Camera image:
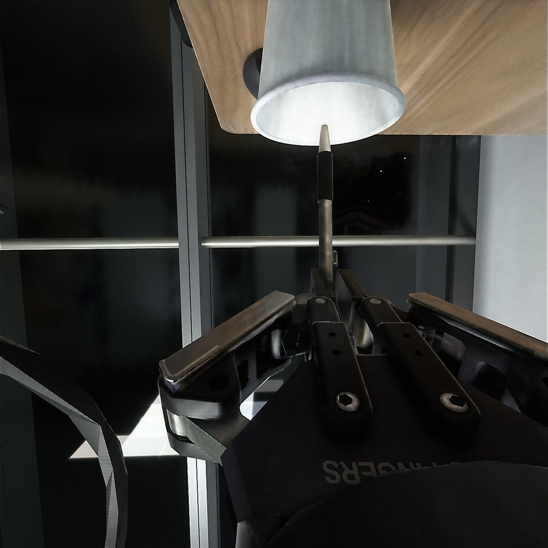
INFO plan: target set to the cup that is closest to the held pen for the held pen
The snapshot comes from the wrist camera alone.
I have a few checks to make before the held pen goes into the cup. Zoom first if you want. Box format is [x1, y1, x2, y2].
[200, 0, 470, 270]
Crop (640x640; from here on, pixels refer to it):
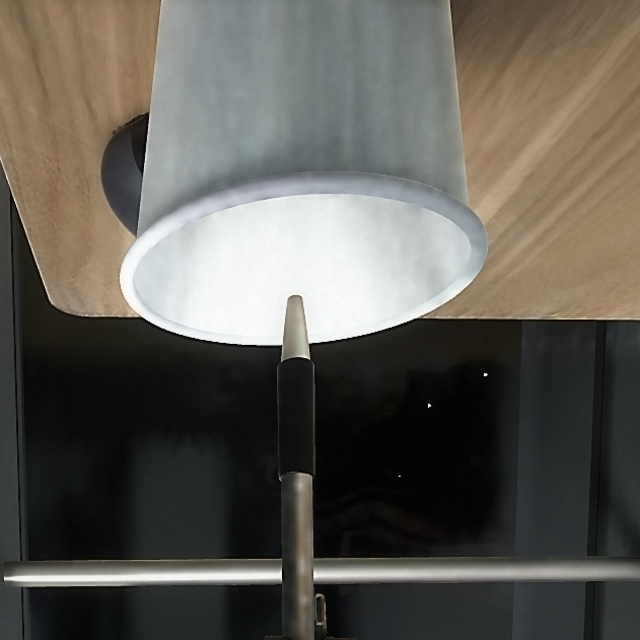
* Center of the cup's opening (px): (295, 286)
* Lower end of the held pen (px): (294, 299)
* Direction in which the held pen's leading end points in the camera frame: [0.01, -0.99, 0.12]
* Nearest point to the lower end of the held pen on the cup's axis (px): (295, 290)
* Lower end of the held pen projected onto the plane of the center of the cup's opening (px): (294, 295)
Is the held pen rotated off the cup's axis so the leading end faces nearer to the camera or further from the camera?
Further
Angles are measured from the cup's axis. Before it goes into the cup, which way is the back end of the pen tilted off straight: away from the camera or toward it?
The back end is tilted 12° toward the camera.
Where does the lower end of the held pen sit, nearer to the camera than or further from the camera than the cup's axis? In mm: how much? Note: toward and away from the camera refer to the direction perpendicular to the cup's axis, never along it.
Further, 5.5 mm
